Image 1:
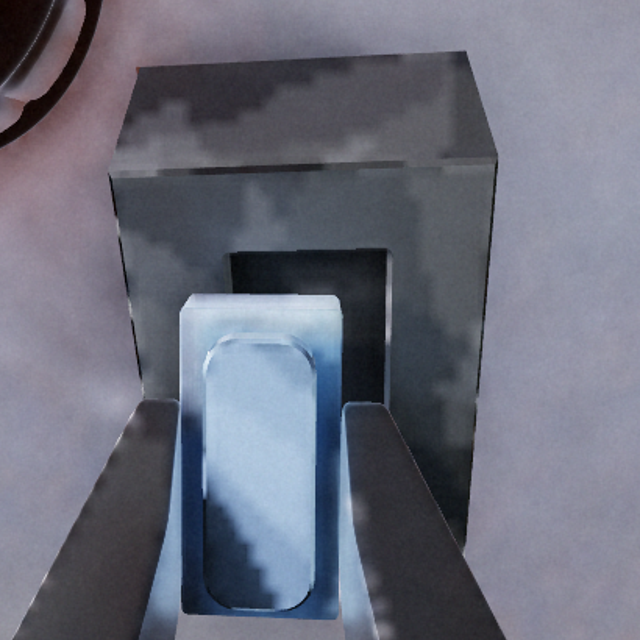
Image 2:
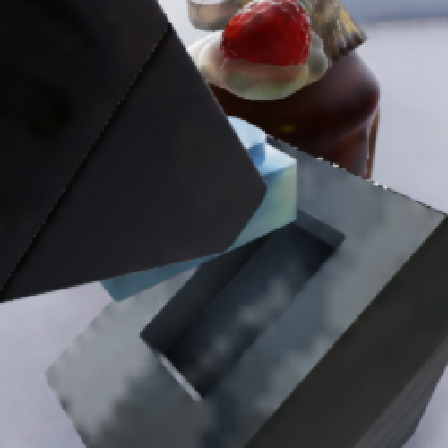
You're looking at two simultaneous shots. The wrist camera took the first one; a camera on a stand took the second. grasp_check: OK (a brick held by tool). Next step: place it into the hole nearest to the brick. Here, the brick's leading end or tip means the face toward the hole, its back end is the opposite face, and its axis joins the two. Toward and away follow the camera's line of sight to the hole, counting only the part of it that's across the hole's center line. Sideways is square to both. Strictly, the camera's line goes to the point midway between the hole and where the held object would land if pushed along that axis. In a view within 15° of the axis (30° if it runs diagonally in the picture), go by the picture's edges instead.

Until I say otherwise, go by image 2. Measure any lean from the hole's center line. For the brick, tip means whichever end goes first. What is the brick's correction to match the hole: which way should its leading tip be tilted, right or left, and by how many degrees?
Right, 29 degrees
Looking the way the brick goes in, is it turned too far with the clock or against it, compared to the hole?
With it
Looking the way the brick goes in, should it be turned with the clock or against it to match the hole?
Against it
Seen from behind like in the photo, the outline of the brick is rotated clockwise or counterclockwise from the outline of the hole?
clockwise
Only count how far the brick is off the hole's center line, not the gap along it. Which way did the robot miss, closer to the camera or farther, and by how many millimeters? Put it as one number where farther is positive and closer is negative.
+5.1 mm
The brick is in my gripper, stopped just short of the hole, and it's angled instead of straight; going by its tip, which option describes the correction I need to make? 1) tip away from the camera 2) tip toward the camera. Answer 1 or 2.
1
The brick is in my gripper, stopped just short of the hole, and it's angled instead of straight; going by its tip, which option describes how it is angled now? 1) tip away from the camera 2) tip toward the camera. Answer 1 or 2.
2
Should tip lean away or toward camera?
away
